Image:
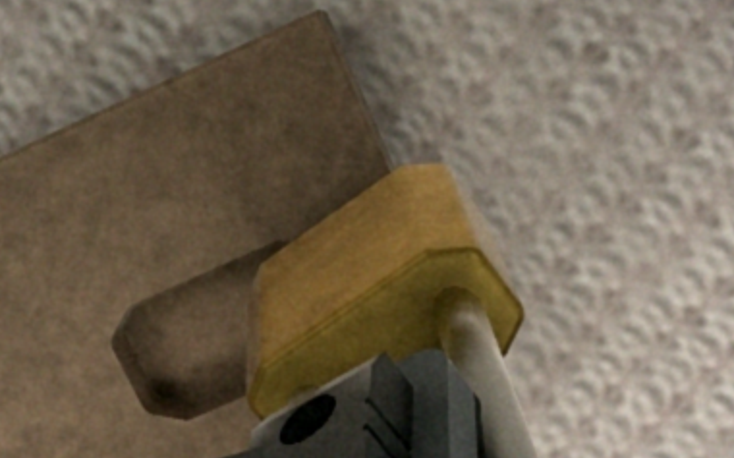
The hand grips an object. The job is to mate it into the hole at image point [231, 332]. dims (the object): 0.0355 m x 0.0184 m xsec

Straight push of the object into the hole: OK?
No. Tilt the object's rear end 5.5 deg to the left and 13.4 deg toward the top of the picture, pivoting on its leading end. Roll it 11.7 deg clockwise, as seen from its rear end. Move the object 22.8 mm to the left and 15.5 mm toward the bottom of the picture. Then push it straight in.
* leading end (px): (366, 260)
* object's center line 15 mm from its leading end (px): (374, 304)
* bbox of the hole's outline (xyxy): [112, 243, 351, 418]
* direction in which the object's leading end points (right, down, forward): [-0.10, -0.49, 0.87]
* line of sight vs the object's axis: 23.8 deg
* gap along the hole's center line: 19.8 mm
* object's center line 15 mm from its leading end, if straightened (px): (363, 279)
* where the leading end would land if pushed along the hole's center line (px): (368, 238)
